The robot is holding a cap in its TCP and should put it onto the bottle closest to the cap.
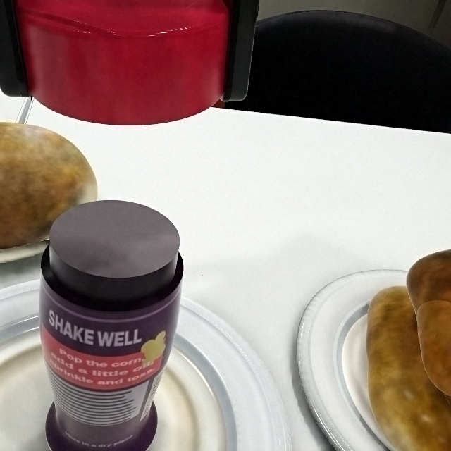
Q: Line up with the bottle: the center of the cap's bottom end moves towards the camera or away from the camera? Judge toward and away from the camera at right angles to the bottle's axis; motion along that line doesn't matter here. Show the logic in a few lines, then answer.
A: Lower end at (129, 80), bottle at (116, 234)
Gap along the axis ≈ 54.5 mm
Pushed straight on, it lands at (117, 245)
Its miss has a component of 10.5 px towards the camera
Scale that way ≈ 1.88 px/mm
Offset = 10.5 / 1.88 = 5.6 mm
=> Away
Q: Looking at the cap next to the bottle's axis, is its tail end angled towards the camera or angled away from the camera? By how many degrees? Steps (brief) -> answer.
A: If it were straight, the cap would be seen about 70° from end-on
It's seen about 67° from end-on
Its tail end leans 70 - 67 = 3° towards the camera, so its lower end points away from the camera
=> Towards, 3°
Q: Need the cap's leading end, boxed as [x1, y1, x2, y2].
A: [28, 46, 224, 126]
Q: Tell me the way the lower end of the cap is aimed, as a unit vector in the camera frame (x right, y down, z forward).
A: [-0.08, 0.77, 0.63]
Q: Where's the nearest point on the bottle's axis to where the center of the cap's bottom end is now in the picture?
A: (128, 73)
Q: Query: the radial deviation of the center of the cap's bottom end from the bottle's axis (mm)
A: 5.6 mm
